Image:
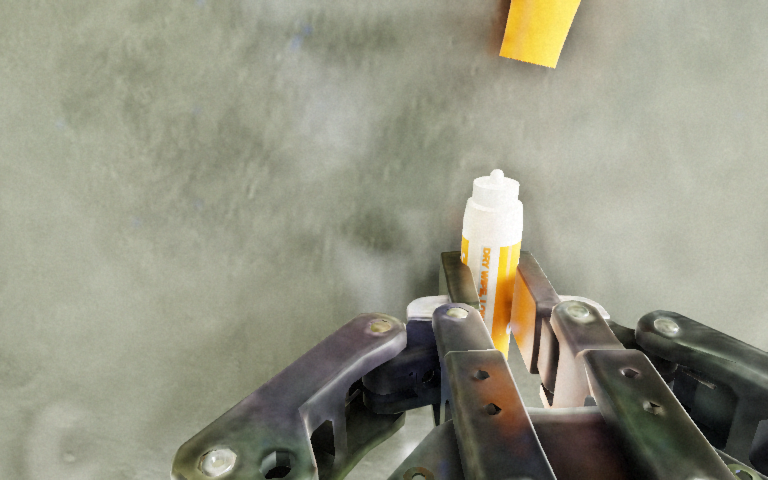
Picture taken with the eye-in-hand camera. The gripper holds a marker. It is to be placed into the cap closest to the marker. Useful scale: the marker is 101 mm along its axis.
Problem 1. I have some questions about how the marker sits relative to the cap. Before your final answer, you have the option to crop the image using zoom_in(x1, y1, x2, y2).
zoom_in(300, 10, 630, 340)
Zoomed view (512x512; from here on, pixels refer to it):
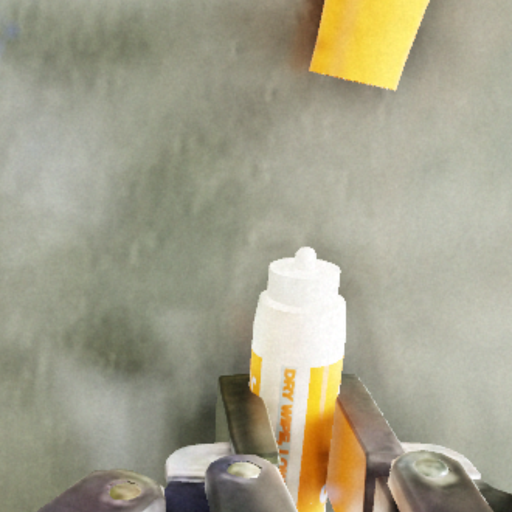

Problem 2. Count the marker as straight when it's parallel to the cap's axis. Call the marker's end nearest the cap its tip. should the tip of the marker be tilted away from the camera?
yes

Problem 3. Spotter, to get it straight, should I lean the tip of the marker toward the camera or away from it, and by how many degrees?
Away from the camera, 6°

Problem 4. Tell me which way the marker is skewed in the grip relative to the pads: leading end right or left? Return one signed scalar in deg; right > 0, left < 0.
0

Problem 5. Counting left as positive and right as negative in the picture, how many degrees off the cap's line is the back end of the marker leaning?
-11°

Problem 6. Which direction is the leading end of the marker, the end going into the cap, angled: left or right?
left
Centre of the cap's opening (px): [352, 80]
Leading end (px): [306, 247]
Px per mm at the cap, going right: 5.8
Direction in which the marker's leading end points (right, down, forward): [0.00, -0.91, -0.41]
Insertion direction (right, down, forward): [0.21, -0.91, -0.36]
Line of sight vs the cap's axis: 90 degrees
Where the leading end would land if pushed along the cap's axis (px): [355, 81]
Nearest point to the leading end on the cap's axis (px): [305, 239]
